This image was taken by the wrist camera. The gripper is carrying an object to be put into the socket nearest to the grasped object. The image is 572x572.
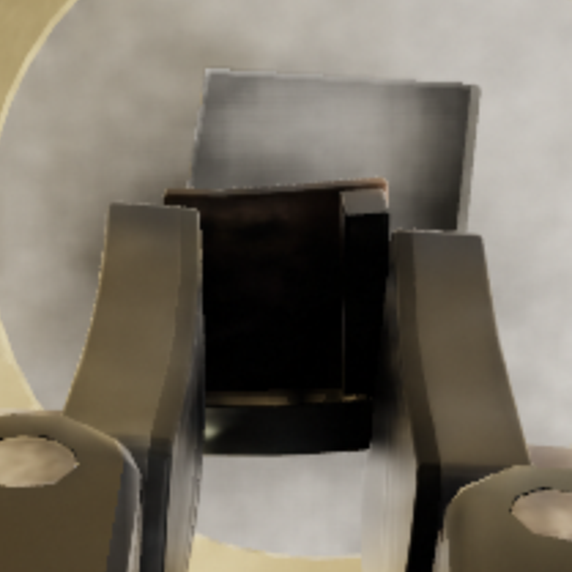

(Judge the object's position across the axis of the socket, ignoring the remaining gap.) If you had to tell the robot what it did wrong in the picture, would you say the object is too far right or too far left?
I'd say it's too far left.

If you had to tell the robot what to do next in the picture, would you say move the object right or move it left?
I'd say move it right.

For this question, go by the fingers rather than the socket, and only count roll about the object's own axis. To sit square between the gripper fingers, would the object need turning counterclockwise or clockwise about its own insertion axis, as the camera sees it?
Clockwise

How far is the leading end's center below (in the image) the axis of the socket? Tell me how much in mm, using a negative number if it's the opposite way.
4.7

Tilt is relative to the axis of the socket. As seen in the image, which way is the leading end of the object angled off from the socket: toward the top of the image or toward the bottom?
top

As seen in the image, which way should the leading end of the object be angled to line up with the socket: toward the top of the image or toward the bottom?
bottom

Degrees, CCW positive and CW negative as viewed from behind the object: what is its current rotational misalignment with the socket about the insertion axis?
6.2°

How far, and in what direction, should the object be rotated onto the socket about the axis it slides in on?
6.2 degrees clockwise

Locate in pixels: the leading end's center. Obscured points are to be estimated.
(274, 305)

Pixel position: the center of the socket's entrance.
(324, 236)

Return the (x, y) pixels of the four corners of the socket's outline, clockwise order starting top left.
(195, 61), (481, 85), (449, 405), (171, 384)

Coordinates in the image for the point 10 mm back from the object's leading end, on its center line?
(276, 360)

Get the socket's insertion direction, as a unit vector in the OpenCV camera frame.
[-0.04, -0.19, 0.98]

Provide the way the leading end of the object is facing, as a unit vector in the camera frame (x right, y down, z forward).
[-0.05, -0.40, 0.92]

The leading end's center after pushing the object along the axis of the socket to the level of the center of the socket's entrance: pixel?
(274, 294)

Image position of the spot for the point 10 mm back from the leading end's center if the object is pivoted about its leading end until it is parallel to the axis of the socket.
(275, 331)

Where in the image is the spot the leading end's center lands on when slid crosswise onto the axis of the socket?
(326, 245)
